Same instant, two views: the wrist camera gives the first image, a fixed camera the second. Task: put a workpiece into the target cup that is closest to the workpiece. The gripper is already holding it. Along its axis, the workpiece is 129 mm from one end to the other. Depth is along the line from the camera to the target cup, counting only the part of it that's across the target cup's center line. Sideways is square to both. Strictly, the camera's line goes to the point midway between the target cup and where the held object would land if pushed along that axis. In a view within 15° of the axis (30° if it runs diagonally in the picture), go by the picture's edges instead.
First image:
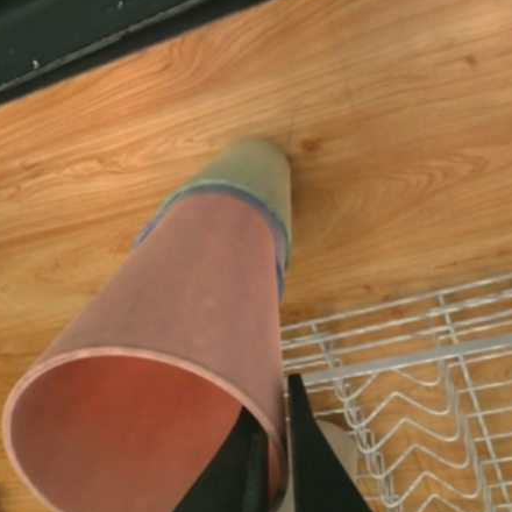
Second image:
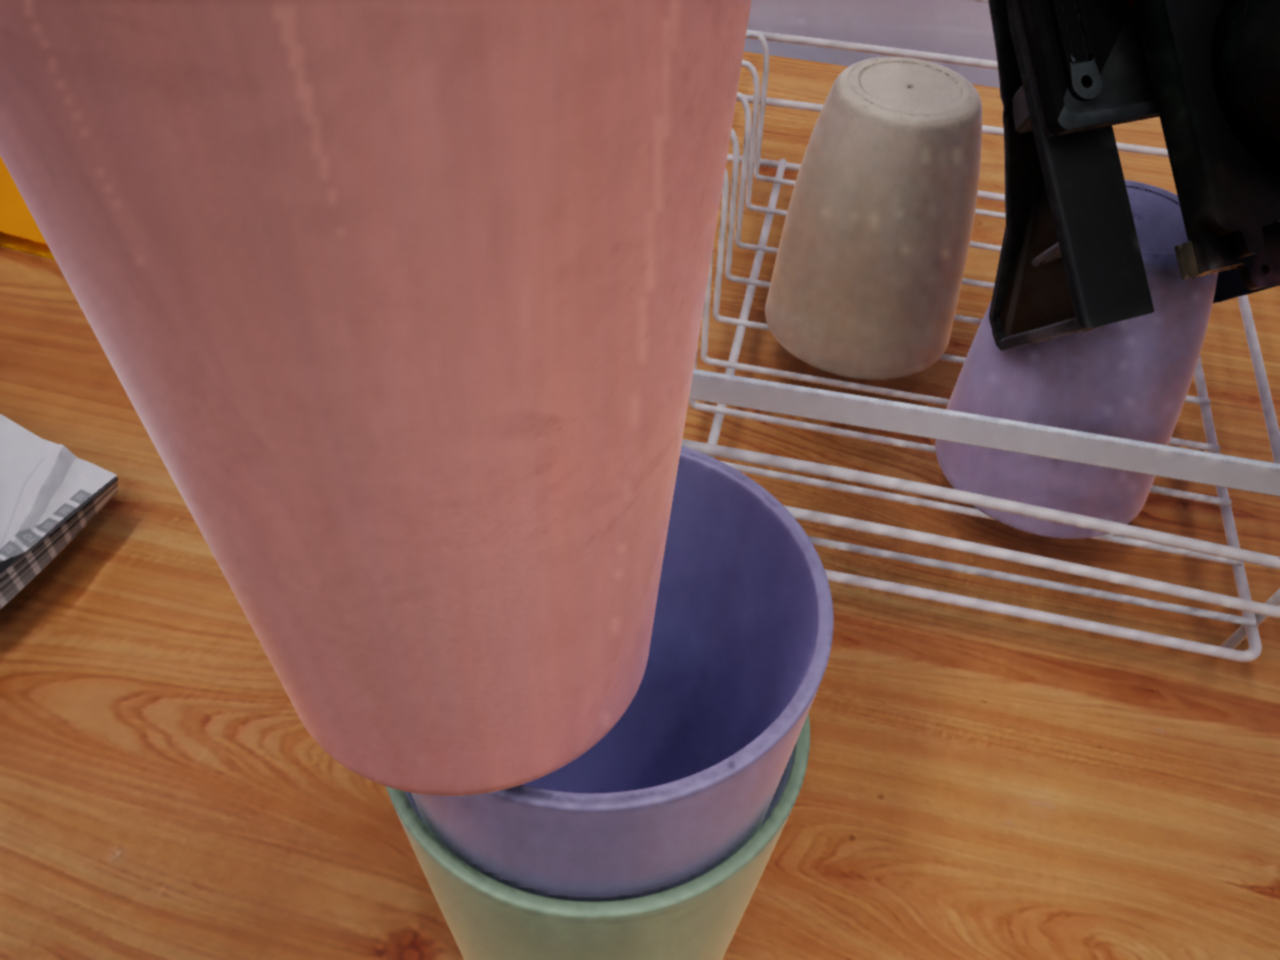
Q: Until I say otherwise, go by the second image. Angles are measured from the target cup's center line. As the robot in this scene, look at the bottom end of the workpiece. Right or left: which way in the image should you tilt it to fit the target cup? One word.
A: left

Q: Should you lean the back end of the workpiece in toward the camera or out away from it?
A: toward

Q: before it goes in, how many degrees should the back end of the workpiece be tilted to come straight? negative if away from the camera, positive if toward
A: +3°

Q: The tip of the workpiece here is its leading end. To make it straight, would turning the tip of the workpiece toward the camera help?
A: No

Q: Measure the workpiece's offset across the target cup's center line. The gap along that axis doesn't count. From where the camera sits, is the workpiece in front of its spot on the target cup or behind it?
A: in front

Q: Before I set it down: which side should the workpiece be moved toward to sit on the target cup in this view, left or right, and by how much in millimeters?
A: Right, 22.3 millimeters

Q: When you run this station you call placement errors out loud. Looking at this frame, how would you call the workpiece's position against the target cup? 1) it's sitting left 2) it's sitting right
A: 1

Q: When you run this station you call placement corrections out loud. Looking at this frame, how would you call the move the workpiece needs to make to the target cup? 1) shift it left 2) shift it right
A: 2
